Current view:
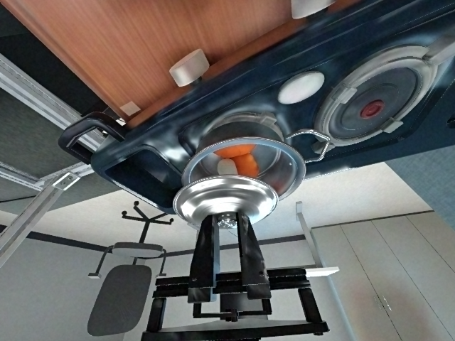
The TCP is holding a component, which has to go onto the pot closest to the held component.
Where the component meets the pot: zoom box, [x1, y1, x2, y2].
[130, 40, 400, 310]
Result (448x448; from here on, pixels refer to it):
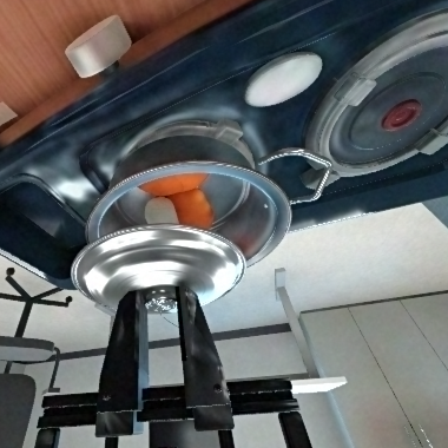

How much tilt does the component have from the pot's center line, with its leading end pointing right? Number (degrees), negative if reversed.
-1
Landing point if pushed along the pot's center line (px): [159, 266]
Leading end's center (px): [159, 276]

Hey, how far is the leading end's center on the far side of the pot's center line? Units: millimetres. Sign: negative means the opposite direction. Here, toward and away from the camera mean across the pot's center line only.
+23.0

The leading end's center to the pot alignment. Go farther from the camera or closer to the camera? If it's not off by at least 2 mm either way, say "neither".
Closer
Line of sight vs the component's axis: 61°

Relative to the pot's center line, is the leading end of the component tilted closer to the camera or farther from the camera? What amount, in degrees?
Farther, 3°
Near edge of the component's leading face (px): [150, 221]

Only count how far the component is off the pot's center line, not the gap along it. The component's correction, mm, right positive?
15.7 mm

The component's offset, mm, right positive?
-15.7 mm
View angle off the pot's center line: 56°
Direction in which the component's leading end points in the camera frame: [-0.05, -0.73, 0.68]
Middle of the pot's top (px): [186, 242]
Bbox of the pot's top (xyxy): [84, 160, 292, 284]
